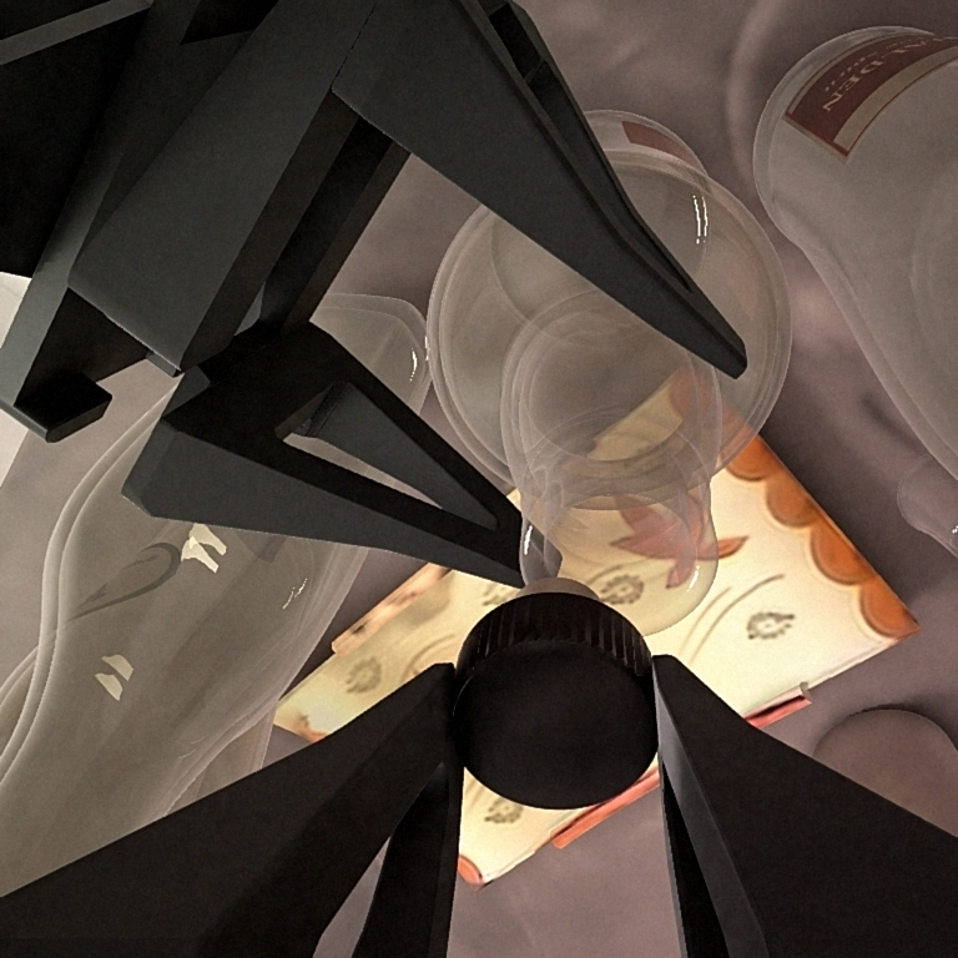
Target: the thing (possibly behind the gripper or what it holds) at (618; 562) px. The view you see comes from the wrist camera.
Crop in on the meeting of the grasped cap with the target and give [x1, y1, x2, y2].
[350, 390, 740, 780]
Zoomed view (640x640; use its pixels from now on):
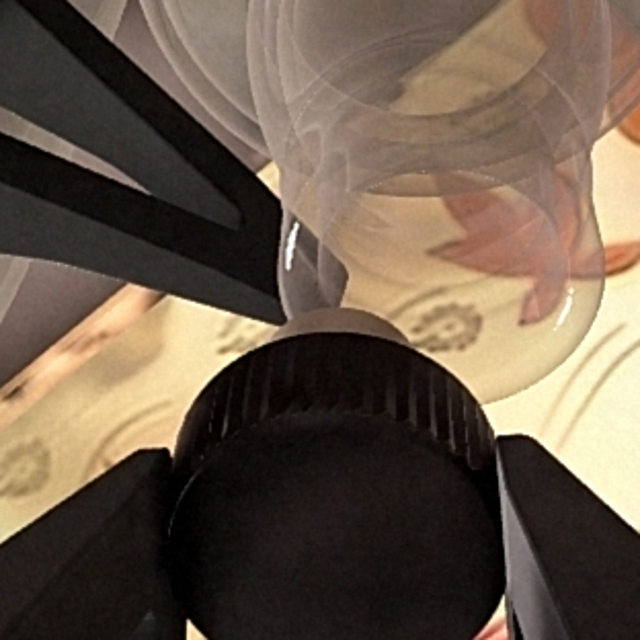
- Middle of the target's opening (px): (440, 282)
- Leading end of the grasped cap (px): (339, 371)
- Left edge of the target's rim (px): (315, 281)
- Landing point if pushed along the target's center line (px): (340, 364)
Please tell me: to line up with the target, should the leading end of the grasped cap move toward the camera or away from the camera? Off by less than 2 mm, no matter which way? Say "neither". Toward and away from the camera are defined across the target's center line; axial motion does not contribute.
Toward
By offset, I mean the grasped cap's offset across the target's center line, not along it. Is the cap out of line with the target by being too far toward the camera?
No
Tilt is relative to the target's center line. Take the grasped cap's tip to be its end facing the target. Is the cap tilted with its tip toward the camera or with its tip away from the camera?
It's tilted 2° with its tip away from the camera.
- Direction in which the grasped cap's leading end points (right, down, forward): [0.09, -0.42, 0.90]
